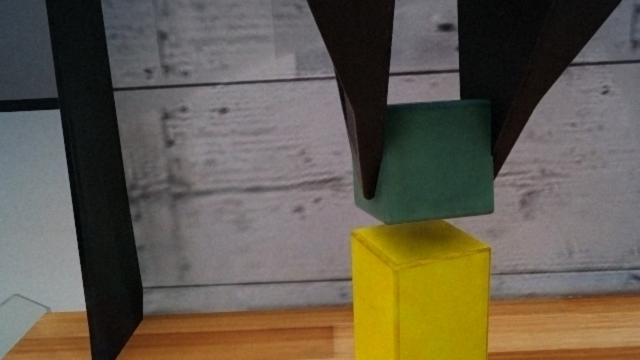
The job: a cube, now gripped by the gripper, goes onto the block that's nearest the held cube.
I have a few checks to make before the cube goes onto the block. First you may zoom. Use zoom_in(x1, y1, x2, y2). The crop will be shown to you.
zoom_in(270, 60, 540, 330)
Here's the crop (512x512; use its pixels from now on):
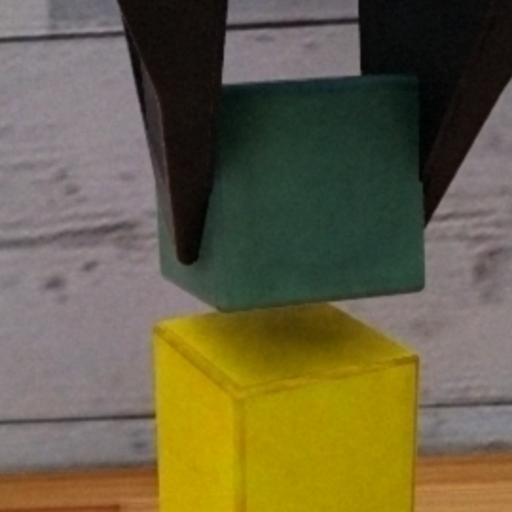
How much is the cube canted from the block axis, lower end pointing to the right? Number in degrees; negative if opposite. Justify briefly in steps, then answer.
Lower end at [284, 286]
20 mm back along its center line: [278, 146]
If it were straight, that would be at [283, 149]
The difference has a component of 4.9 px to the left
At about 7.29 px/mm, that's 4.9 / 7.29 = 0.7 mm
Its back end leans asin(0.7 / 20) = 2° that way, so its lower end points to the right
So: 2
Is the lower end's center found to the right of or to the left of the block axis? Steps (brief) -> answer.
Lower end at [284, 286], block at [279, 335]
Gap along the axis ≈ 7.7 mm
Pushed straight on, it lands at [284, 336]
Its miss has a component of 5.4 px to the right
Scale that way ≈ 7.0 px/mm
Offset = 5.4 / 7.0 = 0.8 mm
So: Right
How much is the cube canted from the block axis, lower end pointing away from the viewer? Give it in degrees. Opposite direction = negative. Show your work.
If it were straight, the cube would be seen about 70° from end-on
It's seen about 79° from end-on
Its back end leans 79 - 70 = 9° away from the viewer, so its lower end points toward the viewer
So: -9
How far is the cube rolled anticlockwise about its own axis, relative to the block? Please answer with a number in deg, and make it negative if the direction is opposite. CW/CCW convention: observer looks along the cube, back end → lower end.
-8
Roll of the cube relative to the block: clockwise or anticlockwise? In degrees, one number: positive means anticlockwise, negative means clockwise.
-8
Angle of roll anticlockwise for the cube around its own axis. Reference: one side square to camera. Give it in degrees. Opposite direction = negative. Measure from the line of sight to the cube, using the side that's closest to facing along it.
21
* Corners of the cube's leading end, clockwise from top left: [158, 279], [337, 261], [429, 293], [218, 316]
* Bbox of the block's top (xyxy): [150, 290, 422, 392]
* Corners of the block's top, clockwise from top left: [150, 320], [313, 290], [422, 352], [236, 392]
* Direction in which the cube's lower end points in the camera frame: [0.06, 0.99, 0.13]
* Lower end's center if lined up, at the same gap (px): [278, 285]
